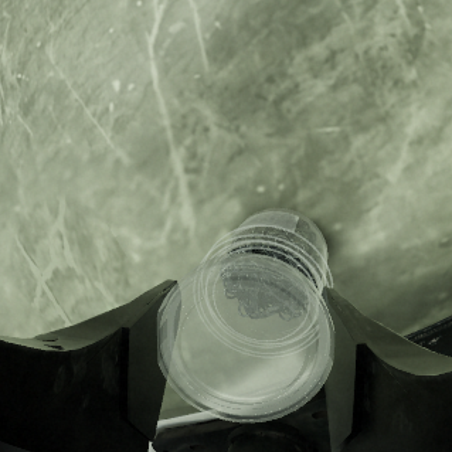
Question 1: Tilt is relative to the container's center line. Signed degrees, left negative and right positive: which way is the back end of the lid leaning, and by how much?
+5°
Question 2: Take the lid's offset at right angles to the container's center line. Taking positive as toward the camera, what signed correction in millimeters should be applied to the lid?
-3 mm
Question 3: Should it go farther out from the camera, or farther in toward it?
Farther out from the camera, 3 mm.
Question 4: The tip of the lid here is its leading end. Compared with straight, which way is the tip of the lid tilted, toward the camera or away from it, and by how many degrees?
Away from the camera, 13°
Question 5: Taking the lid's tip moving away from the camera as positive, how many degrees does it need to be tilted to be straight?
-13°
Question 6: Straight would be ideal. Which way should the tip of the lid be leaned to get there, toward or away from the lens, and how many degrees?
Toward the lens, 13°
